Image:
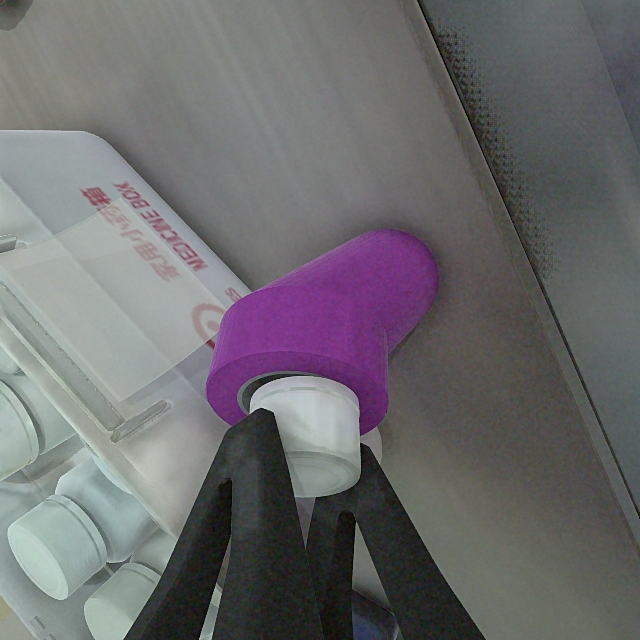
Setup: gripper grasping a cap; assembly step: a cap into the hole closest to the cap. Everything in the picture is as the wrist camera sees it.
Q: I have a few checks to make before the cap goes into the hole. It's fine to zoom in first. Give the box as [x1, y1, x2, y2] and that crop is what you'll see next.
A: [200, 330, 410, 540]
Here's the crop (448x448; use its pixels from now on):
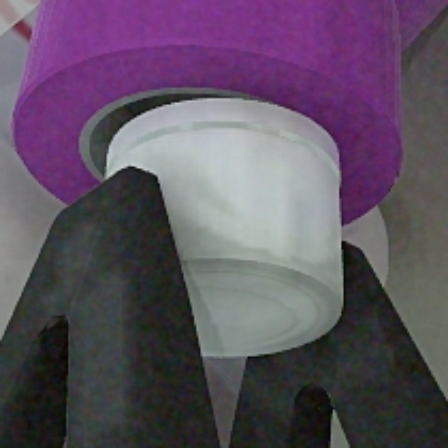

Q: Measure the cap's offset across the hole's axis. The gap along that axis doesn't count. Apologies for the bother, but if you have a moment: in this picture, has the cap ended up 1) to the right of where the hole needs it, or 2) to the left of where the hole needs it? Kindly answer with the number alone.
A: 1

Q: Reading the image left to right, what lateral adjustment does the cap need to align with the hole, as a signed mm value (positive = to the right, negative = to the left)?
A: -2.1 mm

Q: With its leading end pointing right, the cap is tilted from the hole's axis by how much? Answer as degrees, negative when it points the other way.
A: -3

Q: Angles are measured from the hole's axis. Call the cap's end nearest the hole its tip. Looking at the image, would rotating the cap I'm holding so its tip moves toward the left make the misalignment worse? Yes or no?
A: Yes

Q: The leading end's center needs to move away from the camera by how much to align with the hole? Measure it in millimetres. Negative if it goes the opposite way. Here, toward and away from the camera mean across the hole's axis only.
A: 2.1

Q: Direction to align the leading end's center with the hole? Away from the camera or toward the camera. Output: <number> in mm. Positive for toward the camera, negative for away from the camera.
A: -2.1

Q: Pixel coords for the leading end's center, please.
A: (223, 162)

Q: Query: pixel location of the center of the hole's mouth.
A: (205, 159)

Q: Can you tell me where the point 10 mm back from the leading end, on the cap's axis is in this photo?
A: (221, 243)

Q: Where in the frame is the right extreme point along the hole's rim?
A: (322, 170)

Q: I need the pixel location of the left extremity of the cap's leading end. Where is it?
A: (107, 157)

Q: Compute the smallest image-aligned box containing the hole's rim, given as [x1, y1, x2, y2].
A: [89, 93, 323, 215]

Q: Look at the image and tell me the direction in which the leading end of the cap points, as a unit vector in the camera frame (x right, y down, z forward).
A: [0.00, -0.77, 0.64]

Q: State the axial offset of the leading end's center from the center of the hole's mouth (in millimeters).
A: 1.4 mm

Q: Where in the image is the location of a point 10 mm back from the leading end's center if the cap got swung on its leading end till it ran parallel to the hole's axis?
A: (216, 242)

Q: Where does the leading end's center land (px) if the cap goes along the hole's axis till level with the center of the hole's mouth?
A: (224, 151)
